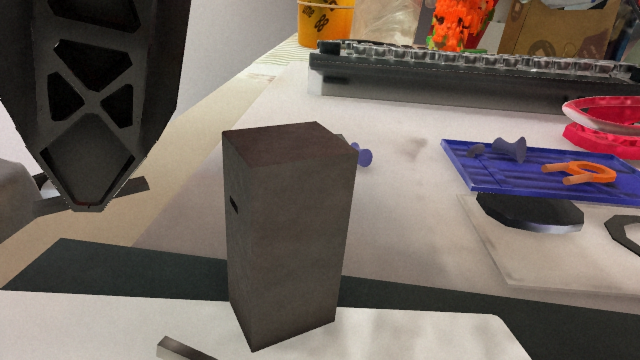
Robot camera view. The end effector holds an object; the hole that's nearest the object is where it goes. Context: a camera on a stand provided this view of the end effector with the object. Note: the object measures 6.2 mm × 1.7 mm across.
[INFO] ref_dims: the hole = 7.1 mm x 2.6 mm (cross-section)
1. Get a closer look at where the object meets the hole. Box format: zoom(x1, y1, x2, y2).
zoom(30, 20, 350, 340)
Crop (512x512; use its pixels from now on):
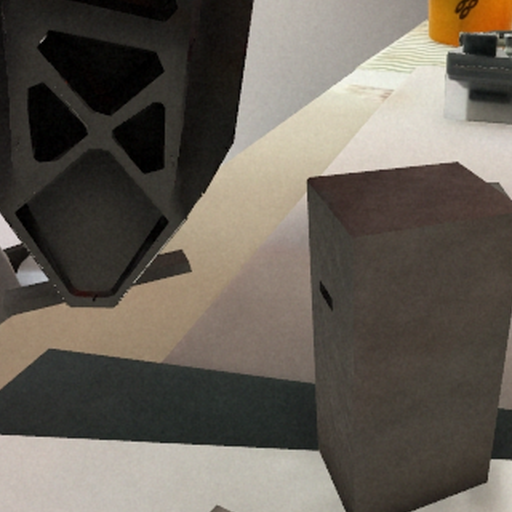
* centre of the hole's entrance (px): [325, 294]
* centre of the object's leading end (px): [187, 259]
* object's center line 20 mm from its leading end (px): [34, 297]
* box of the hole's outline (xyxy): [319, 278, 332, 311]
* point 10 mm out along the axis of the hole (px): [266, 306]
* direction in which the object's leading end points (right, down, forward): [0.87, -0.26, 0.43]
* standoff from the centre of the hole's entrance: 20.5 mm
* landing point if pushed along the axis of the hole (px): [319, 239]

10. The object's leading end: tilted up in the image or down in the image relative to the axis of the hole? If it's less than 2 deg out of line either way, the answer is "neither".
up

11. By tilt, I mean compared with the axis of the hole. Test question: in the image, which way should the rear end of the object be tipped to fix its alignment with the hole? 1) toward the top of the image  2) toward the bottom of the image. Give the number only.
1

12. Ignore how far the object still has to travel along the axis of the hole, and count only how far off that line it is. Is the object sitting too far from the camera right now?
No

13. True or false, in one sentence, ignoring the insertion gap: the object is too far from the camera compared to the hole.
False, it is not too far from the camera.
